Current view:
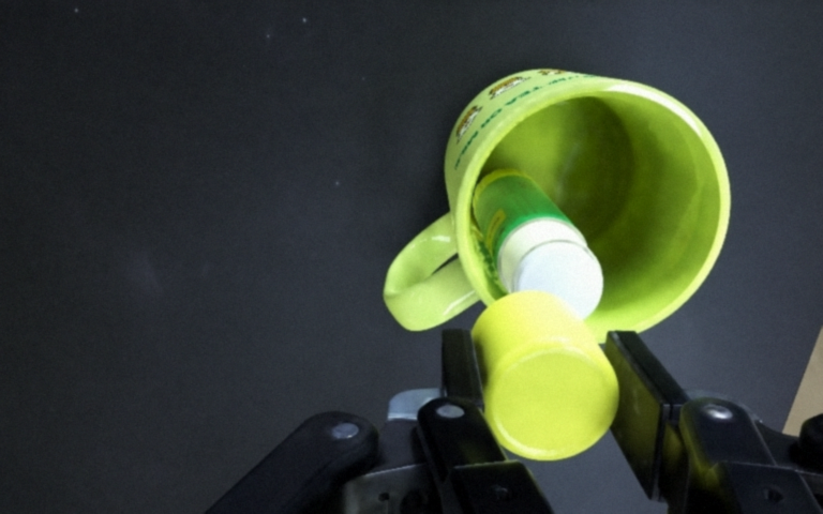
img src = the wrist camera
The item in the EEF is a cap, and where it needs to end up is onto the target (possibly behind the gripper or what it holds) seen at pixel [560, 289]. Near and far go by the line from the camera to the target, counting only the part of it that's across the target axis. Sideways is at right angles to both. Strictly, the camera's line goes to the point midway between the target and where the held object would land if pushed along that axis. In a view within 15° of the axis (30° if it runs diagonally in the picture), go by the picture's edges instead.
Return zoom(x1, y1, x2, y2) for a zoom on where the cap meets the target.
zoom(350, 160, 650, 460)
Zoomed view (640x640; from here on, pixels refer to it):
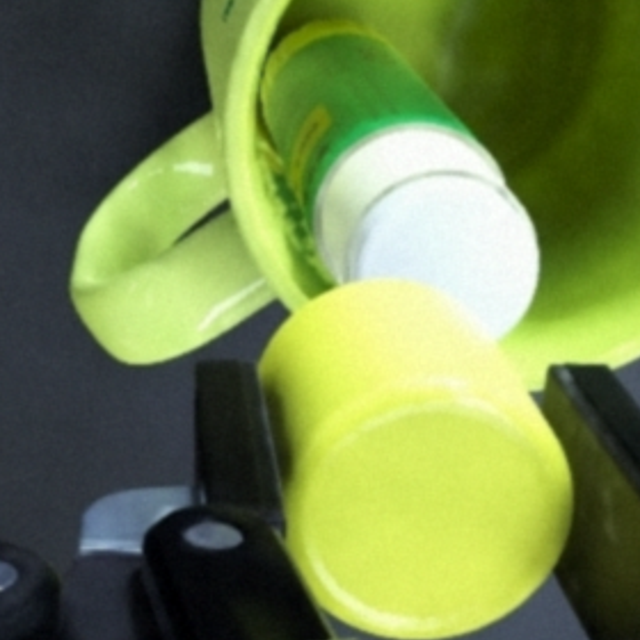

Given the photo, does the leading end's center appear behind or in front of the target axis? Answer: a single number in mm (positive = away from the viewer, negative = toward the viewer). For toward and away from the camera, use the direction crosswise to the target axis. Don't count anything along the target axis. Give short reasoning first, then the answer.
Leading end at (379, 397), target at (447, 276)
Gap along the axis ≈ 22.8 mm
Pushed straight on, it lands at (350, 324)
Its miss has a component of 2.9 px away from the viewer
Scale that way ≈ 6.81 px/mm
Offset = 2.9 / 6.81 = 0.4 mm
Answer: +0.4
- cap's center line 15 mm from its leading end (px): (402, 453)
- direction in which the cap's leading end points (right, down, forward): [-0.01, -0.29, 0.96]
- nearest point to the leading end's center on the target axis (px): (488, 343)
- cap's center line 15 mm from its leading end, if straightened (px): (401, 456)
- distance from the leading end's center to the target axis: 14.5 mm
